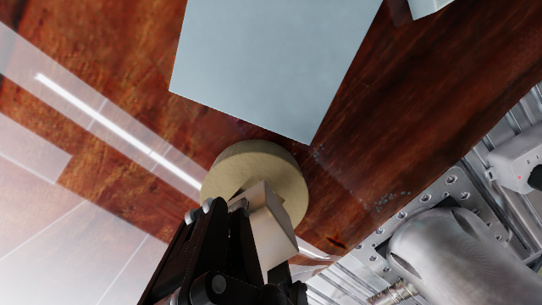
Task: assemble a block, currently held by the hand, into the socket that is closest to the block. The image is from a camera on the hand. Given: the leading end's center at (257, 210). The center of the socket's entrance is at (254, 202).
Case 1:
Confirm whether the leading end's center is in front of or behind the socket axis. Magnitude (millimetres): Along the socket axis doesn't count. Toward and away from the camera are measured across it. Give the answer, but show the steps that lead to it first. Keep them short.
Leading end at (257, 210), socket at (254, 202)
Gap along the axis ≈ 26.4 mm
Pushed straight in, it lands at (257, 197)
Its miss has a component of 5.7 px toward the viewer
Scale that way ≈ 0.65 px/mm
Offset = 5.7 / 0.65 = 8.8 mm
=> in front, 8.8 mm
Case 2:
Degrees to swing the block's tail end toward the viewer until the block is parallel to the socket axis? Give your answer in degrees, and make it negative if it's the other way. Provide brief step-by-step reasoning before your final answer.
Leading end at (257, 210)
50 mm back along its center line: (256, 239)
If it were straight, that would be at (255, 245)
The difference has a component of 6.3 px toward the viewer
At about 0.84 px/mm, that's 6.3 / 0.84 = 7.5 mm
Its tail end leans asin(7.5 / 50) = 9° that way, so its leading end points away from the viewer
=> -9
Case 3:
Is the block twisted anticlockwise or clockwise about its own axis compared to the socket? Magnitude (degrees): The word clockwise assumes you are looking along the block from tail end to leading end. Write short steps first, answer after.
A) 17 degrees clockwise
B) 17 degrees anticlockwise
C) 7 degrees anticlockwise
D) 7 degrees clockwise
Across its leading end, its midline runs from (236, 222) to (277, 198)
Matched to the socket, that would run from (241, 227) to (273, 193)
So it's rolled about 17° clockwise
=> A
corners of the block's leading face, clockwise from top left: (222, 204), (264, 178), (290, 216), (250, 239)
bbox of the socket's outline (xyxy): [223, 175, 285, 227]
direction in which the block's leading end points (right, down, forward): [-0.06, -0.22, 0.97]
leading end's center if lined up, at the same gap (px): (254, 216)
